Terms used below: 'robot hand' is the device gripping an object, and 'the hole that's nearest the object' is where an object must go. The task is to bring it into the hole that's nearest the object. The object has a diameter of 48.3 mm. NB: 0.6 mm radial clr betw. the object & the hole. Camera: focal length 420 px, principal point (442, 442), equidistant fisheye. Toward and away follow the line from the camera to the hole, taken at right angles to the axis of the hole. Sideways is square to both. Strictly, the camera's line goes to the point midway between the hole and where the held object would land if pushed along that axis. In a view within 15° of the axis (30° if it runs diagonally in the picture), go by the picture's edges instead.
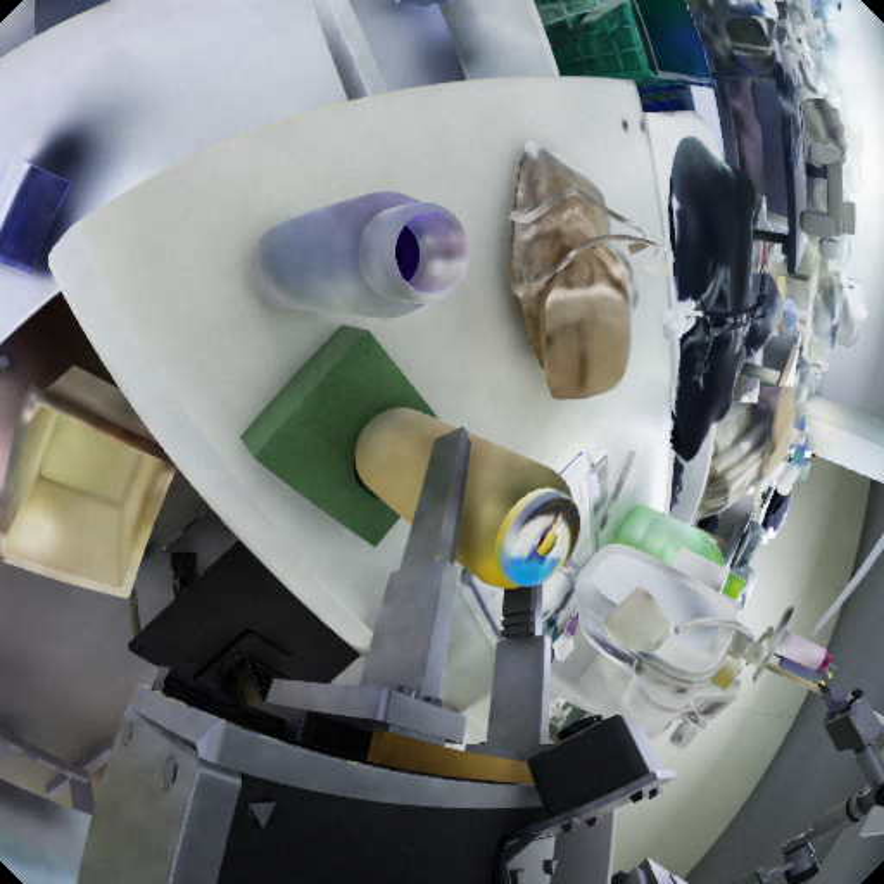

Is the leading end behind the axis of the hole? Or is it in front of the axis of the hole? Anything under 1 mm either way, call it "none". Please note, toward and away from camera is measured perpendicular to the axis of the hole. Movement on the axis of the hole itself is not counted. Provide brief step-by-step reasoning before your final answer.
Leading end at (395, 451), hole at (393, 458)
Gap along the axis ≈ 4.9 mm
Pushed straight in, it lands at (390, 448)
Its miss has a component of 7.6 px toward the viewer
Scale that way ≈ 1.42 px/mm
Offset = 7.6 / 1.42 = 5.4 mm
So: In front

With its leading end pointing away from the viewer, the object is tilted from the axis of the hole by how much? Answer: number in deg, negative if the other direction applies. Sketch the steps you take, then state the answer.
Leading end at (395, 451)
50 mm back along its center line: (443, 480)
If it were straight, that would be at (454, 488)
The difference has a component of 13.1 px toward the viewer
At about 1.52 px/mm, that's 13.1 / 1.52 = 8.6 mm
Its back end leans asin(8.6 / 50) = 10° that way, so its leading end points away from the viewer
So: 10

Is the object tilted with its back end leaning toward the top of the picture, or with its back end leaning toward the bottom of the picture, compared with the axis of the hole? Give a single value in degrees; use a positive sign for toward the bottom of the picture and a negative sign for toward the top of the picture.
0

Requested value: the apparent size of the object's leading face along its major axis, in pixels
87

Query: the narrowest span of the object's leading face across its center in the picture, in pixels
76

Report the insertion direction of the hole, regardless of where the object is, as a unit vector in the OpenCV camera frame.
[-0.61, -0.32, 0.72]

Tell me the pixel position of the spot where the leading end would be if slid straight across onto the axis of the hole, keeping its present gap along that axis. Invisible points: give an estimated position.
(398, 461)
